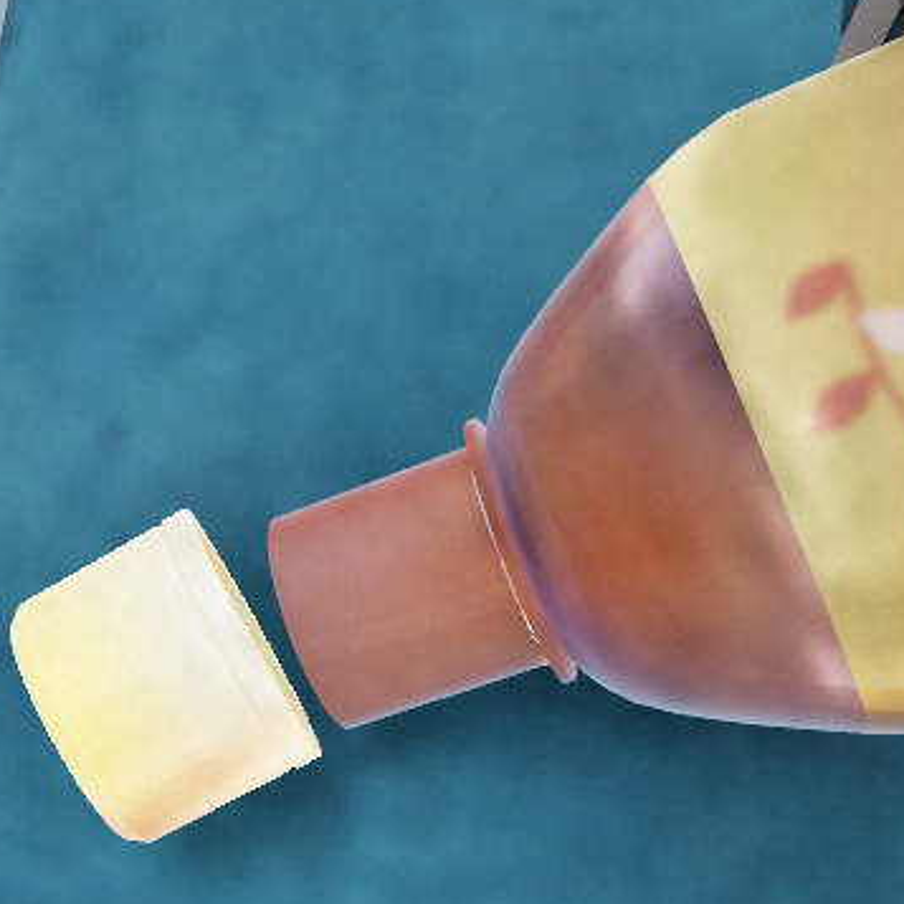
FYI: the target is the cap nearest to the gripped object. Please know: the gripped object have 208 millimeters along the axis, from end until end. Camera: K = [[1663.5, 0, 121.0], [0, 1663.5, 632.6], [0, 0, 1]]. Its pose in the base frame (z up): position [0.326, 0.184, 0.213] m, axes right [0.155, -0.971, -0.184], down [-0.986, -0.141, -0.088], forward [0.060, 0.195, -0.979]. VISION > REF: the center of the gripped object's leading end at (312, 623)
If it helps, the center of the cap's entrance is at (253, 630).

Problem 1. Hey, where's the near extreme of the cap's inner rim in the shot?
(248, 633)

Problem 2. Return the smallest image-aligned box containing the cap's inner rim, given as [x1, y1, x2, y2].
[196, 527, 310, 733]

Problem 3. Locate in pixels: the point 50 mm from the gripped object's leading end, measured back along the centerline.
(763, 457)

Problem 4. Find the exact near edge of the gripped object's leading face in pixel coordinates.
(287, 633)

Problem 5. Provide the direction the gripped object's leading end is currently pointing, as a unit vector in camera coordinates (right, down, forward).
[-0.88, 0.34, 0.33]

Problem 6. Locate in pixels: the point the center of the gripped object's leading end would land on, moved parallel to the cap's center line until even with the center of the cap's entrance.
(265, 649)

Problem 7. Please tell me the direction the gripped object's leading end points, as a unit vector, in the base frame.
[-0.45, 0.87, -0.19]

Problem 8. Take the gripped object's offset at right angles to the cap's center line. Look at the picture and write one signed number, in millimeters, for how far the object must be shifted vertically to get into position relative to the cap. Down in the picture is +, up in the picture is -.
-2.4 mm

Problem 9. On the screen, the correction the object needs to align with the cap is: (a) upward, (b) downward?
(a) upward

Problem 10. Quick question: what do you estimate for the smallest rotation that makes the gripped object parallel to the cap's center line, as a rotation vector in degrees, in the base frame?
[9, 7, 10]

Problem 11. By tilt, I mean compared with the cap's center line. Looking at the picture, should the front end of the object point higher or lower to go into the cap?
lower

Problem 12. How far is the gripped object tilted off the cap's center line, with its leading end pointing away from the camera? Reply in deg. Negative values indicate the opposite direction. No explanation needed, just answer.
12

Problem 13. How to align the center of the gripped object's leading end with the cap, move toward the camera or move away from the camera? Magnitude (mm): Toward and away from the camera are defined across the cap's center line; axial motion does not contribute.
Hard to tell from this view: somewhere between 18.0 mm toward and 7.0 mm away. A closer look or another angle would help.
